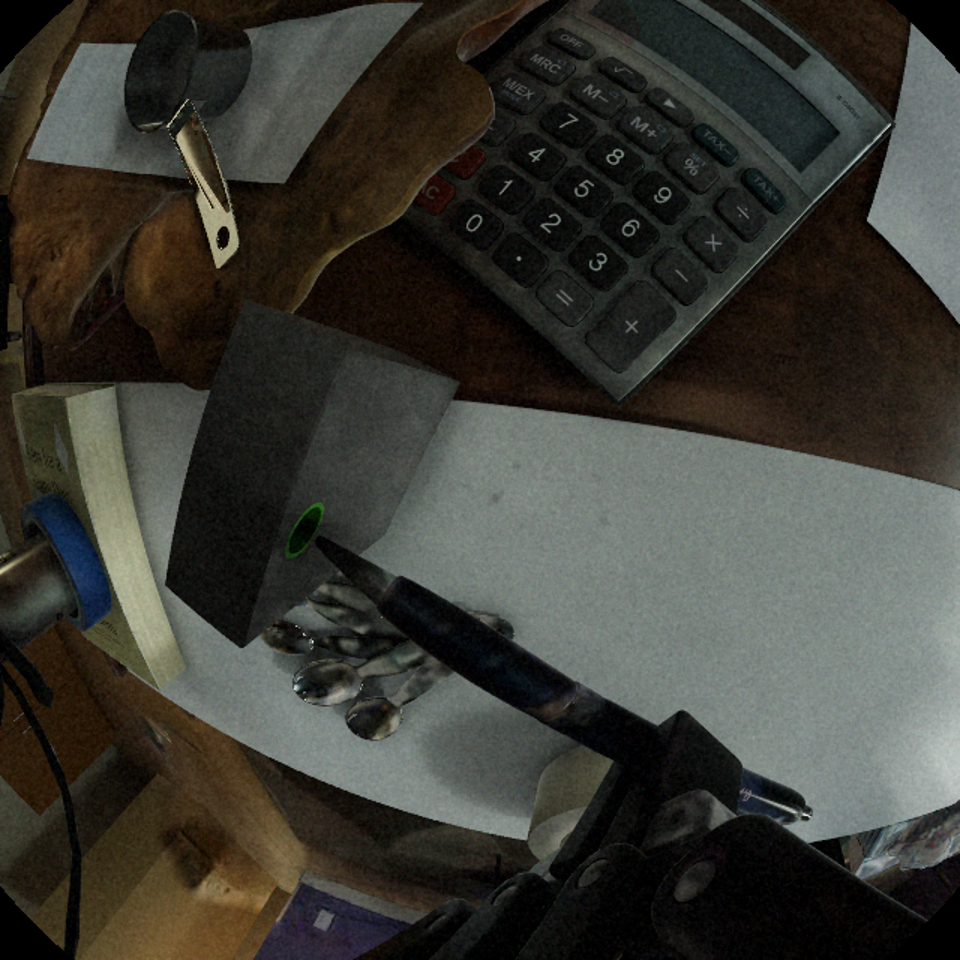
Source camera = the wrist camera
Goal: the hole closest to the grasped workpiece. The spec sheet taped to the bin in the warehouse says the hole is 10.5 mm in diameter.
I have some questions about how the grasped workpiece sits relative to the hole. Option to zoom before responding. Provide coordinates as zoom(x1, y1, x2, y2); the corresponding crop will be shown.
zoom(250, 450, 480, 680)
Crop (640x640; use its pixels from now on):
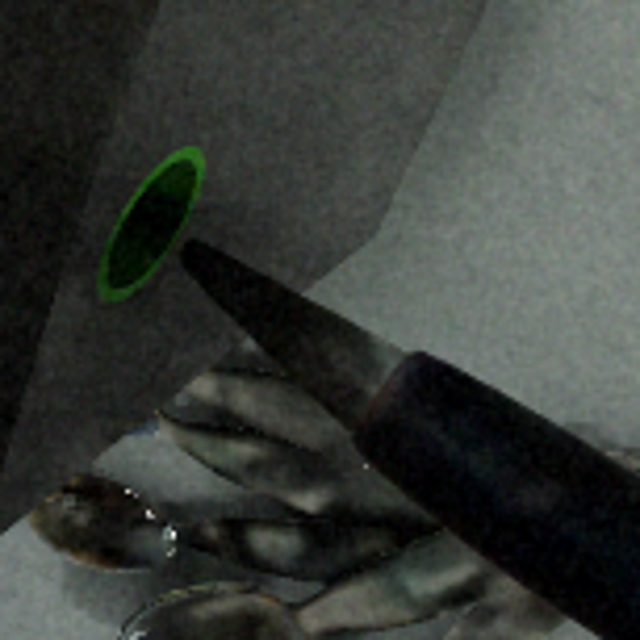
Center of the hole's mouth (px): (152, 225)
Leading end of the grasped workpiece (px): (182, 246)
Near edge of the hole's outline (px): (130, 210)
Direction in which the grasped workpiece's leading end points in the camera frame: [-0.82, -0.56, 0.05]

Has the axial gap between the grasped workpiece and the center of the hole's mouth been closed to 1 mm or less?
No
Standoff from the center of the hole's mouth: 3.5 mm
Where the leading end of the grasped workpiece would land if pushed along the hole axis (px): (141, 219)
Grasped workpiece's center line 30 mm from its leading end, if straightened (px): (576, 480)
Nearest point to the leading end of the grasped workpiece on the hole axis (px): (192, 252)

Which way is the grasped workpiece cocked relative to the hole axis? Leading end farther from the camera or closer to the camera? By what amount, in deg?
Closer, 2 deg

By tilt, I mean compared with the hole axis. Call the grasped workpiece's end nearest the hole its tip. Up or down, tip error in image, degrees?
Up 5°

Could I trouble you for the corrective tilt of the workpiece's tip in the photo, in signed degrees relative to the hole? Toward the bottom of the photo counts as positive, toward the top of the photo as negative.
+5°

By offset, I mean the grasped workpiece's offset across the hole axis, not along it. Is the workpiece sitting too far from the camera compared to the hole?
No

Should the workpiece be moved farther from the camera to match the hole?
Yes
